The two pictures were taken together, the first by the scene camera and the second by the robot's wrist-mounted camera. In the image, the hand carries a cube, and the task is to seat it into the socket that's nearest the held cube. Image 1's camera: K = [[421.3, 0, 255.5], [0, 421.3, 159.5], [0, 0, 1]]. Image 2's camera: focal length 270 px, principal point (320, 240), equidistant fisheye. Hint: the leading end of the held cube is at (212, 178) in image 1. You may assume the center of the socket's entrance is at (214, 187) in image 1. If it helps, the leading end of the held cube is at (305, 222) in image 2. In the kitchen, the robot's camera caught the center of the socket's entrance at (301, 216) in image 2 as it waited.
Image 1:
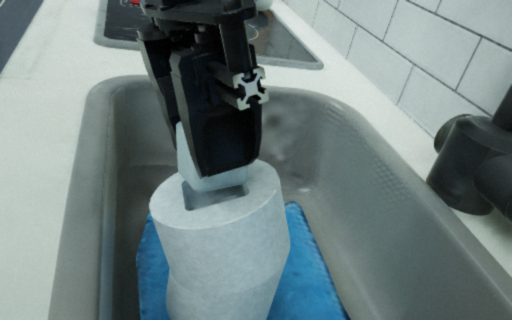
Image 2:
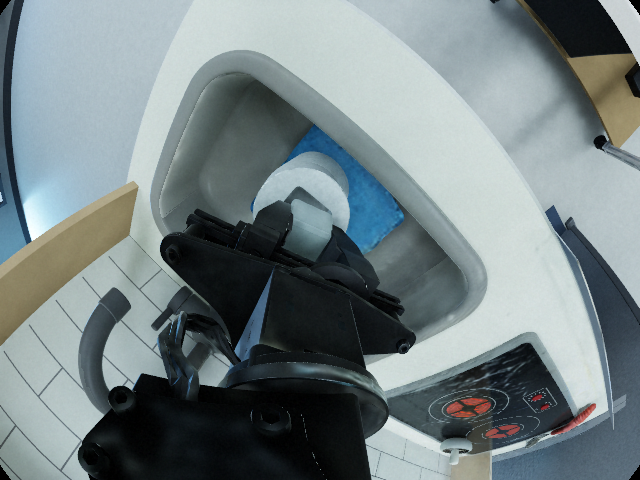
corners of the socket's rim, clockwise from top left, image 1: (180, 181), (238, 166), (251, 194), (185, 212)
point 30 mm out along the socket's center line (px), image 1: (197, 124)
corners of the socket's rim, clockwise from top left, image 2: (298, 184), (334, 214), (304, 246), (268, 219)
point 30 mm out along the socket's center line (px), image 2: (301, 236)
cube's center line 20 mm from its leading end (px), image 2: (301, 241)
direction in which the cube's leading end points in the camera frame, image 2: [0.05, -0.55, 0.83]
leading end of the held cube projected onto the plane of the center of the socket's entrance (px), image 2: (305, 220)
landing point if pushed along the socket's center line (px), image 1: (213, 183)

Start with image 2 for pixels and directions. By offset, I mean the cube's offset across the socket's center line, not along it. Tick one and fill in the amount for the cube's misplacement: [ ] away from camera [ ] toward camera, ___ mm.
Away from camera, 2.6 mm

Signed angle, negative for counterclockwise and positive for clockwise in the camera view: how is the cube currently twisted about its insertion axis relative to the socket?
-15°

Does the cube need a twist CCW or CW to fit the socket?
It needs a 15° twist CW.

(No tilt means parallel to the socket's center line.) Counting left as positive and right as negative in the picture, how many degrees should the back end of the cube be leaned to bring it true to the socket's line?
-6°

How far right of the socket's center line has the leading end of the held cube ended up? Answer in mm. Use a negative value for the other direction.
2.4

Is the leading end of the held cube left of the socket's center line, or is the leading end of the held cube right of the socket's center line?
right

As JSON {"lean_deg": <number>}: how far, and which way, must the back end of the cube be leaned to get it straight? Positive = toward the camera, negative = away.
{"lean_deg": 11}
